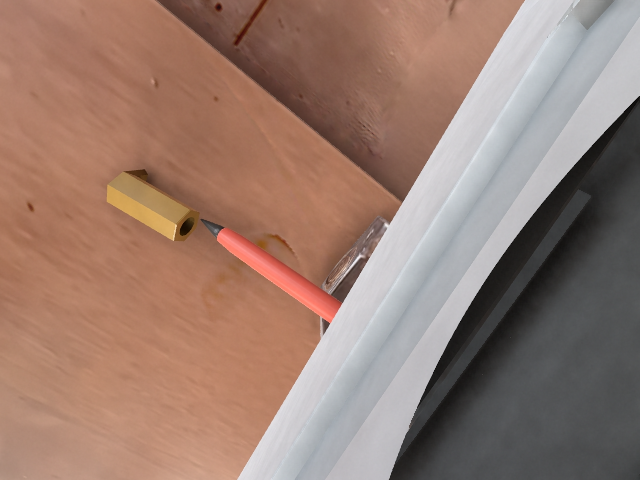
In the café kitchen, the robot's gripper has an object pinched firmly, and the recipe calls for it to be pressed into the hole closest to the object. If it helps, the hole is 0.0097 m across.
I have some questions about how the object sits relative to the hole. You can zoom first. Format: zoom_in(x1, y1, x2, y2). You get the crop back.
zoom_in(150, 160, 260, 270)
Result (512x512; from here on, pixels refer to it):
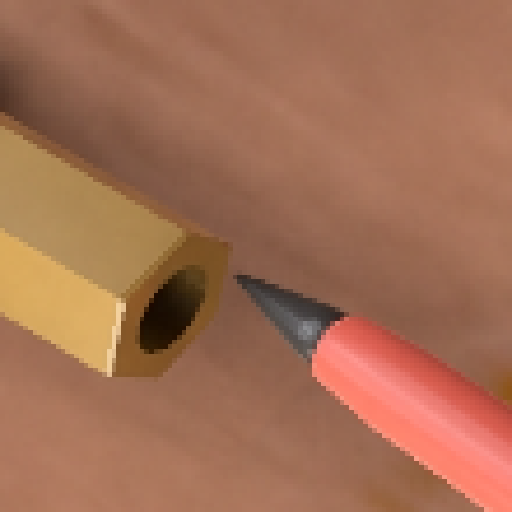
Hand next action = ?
Swing the object's rear end 4.3 deg up in the image and 9.8 deg away from the camera, pivoting on its leading end. Move the object 0.0059 m down in the image and 0.0012 m toward the camera. Then slide it straight in.
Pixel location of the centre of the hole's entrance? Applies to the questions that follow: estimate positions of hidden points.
(173, 309)
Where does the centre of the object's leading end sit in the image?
(236, 275)
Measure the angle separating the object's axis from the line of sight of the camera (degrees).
55.4
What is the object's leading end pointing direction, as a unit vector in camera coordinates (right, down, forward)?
[-0.82, -0.51, 0.27]
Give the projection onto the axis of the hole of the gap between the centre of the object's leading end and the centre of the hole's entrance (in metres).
0.0029
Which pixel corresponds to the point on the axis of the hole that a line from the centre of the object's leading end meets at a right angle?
(198, 323)
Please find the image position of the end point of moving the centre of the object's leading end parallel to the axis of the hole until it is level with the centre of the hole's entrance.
(211, 261)
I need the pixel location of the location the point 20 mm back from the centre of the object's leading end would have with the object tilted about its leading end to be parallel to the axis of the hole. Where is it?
(408, 374)
